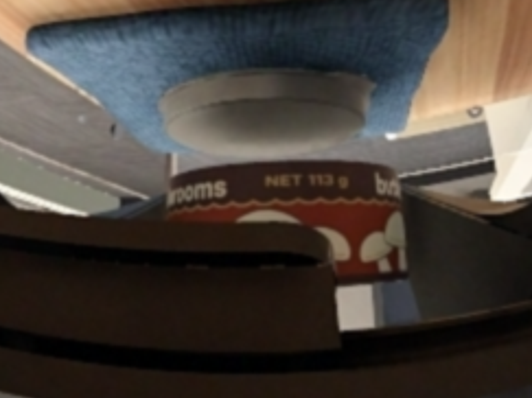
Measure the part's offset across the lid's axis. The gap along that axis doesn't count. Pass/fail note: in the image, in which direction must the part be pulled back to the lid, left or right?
Left

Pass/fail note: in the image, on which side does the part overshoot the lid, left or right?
Right

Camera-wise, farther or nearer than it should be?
Nearer

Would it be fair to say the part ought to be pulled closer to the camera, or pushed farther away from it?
pushed
